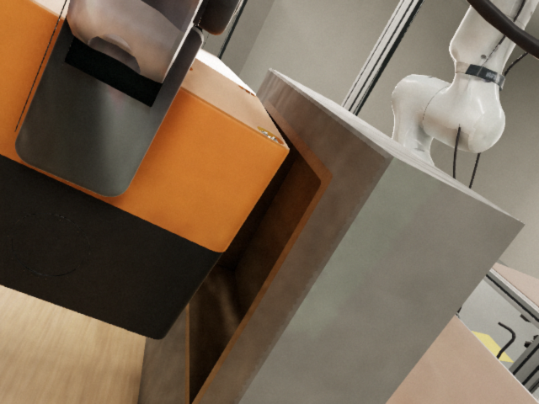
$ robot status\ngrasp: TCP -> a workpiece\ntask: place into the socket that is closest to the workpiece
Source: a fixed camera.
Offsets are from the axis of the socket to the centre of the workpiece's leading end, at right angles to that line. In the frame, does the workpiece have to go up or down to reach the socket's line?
It has to go down in the frame.

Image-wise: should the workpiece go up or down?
Down

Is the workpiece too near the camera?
No

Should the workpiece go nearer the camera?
Yes

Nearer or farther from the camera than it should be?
farther

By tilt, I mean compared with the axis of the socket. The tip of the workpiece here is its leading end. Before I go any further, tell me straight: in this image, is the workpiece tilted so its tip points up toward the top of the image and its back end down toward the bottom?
No
